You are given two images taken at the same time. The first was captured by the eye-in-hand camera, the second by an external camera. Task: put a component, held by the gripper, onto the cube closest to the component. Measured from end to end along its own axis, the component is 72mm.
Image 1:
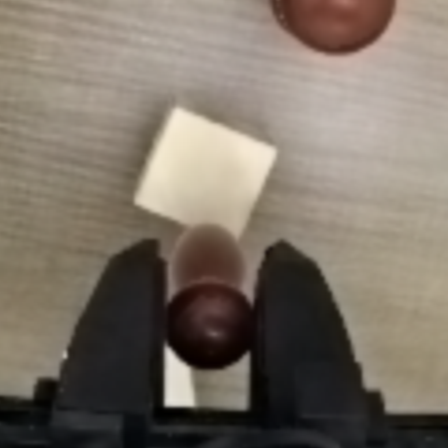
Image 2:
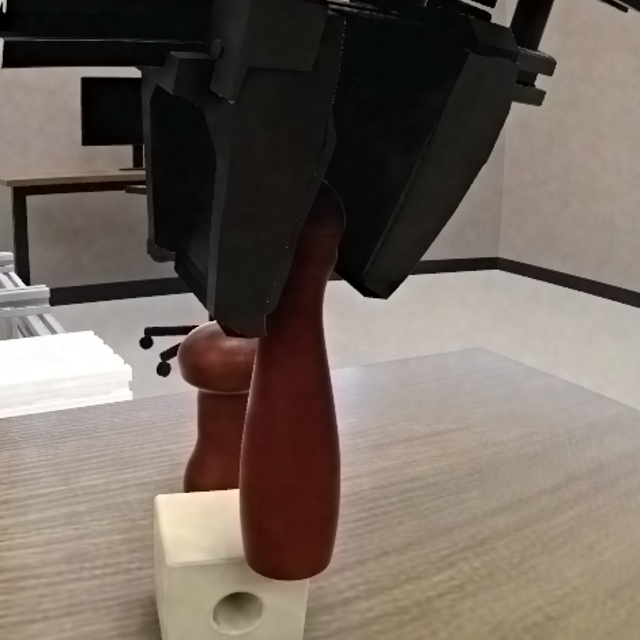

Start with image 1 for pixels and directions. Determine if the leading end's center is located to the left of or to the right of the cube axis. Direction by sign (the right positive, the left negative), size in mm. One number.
0
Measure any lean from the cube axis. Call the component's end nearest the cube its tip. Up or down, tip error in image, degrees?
Down 3°
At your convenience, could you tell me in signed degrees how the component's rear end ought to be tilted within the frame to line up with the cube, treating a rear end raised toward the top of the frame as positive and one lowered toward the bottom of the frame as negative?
-3°
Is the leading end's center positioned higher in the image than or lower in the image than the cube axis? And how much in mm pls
20 mm lower
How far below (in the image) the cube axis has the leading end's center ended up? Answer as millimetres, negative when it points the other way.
20
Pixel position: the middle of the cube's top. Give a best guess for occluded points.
(205, 177)
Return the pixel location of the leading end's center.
(207, 252)
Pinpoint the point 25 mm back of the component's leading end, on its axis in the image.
(208, 276)
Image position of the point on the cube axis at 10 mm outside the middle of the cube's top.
(206, 184)
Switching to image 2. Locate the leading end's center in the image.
(288, 558)
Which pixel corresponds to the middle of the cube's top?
(228, 519)
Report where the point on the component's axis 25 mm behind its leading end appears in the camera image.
(290, 440)
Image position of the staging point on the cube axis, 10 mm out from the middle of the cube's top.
(229, 479)
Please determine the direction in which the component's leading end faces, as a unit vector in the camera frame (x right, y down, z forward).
[0.04, 0.96, 0.27]
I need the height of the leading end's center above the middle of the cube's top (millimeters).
1
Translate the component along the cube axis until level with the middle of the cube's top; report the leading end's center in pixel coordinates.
(287, 563)
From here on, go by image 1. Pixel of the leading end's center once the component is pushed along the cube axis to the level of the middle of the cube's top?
(207, 251)
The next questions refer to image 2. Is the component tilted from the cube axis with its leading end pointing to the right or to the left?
right
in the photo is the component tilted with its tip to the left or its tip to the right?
right
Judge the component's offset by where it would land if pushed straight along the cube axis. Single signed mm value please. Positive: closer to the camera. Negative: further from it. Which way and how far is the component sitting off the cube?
16
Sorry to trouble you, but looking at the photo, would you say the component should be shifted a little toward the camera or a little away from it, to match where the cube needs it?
away
